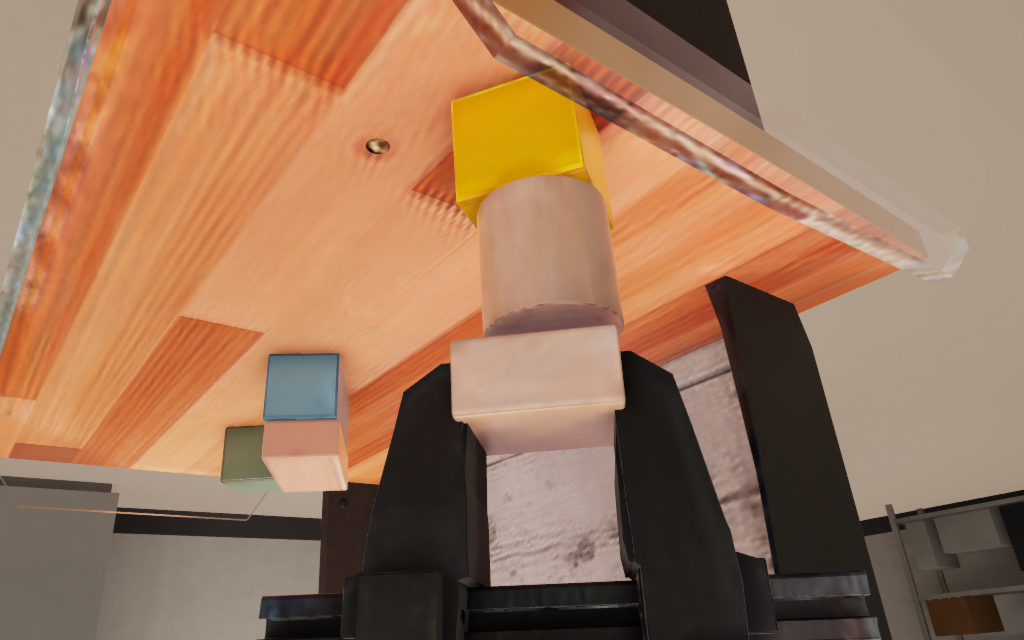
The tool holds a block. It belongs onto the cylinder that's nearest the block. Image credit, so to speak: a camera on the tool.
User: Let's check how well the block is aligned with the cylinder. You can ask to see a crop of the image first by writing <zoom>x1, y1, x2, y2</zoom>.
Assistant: <zoom>410, 190, 770, 550</zoom>
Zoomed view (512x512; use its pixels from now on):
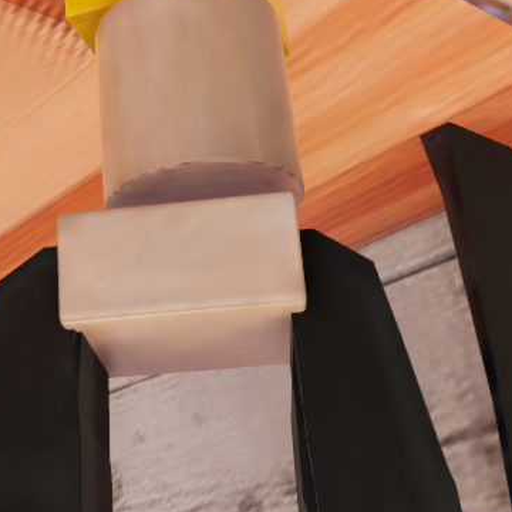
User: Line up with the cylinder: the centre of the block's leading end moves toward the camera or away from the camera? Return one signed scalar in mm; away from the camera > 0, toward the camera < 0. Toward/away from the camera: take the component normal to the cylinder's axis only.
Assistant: 5
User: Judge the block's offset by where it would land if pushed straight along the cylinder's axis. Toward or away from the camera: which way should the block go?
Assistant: Away from the camera
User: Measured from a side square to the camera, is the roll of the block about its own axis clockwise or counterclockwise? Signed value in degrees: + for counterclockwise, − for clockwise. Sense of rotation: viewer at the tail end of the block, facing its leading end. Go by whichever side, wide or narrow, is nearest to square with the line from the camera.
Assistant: 4.3
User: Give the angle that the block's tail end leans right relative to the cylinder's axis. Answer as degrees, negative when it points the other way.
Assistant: -1.4
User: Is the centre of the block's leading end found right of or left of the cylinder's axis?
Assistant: left
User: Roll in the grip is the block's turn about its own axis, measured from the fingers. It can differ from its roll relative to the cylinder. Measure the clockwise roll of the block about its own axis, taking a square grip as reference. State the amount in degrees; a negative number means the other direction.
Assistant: -0.7
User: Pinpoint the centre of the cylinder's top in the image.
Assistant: x=204, y=206
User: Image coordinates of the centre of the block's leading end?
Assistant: x=184, y=241
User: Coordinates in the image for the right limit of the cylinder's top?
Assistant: x=305, y=196
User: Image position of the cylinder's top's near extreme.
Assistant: x=201, y=161
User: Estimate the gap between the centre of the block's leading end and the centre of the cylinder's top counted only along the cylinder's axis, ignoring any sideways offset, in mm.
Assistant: 7 mm
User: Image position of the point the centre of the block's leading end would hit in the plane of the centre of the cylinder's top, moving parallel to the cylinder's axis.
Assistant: x=180, y=193
